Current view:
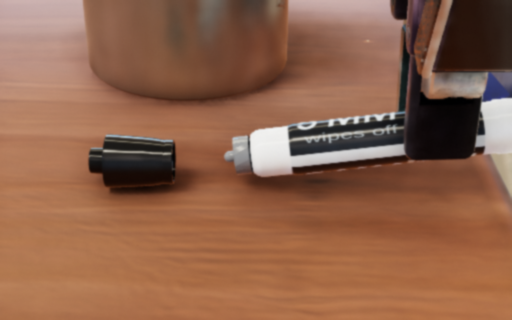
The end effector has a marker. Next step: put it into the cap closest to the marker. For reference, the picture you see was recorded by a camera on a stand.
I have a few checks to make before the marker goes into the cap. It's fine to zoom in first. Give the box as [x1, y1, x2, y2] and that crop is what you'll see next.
[90, 30, 340, 280]
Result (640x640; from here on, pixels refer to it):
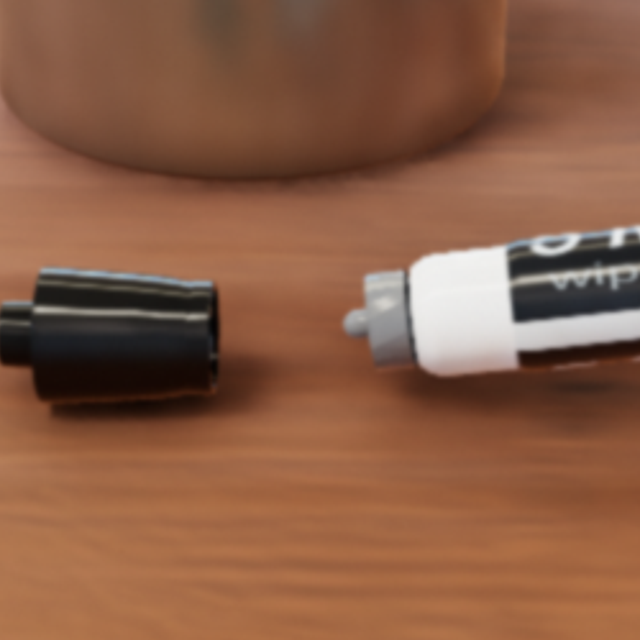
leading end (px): [343, 325]
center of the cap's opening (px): [214, 337]
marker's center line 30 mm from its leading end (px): [566, 301]
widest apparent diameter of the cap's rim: 102 px
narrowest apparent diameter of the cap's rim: 9 px
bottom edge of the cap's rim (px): [213, 389]
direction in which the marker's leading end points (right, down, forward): [-0.99, 0.11, 0.08]
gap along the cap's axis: 17.3 mm
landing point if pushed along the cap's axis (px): [214, 323]
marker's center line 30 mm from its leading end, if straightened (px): [566, 329]
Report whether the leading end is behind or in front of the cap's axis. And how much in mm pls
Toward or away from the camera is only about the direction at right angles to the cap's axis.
Unclear from this view: probably between 4.0 mm in front and 14.0 mm behind. A closer look or another angle would help.
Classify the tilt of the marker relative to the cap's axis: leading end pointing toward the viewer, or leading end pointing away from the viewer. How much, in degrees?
away, 6 degrees
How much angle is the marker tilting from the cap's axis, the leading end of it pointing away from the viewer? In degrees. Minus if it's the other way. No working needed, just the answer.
+6
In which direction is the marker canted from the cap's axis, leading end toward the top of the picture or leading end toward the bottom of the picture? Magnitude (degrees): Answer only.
down, 7 degrees
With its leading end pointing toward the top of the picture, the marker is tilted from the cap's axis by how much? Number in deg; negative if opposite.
-7
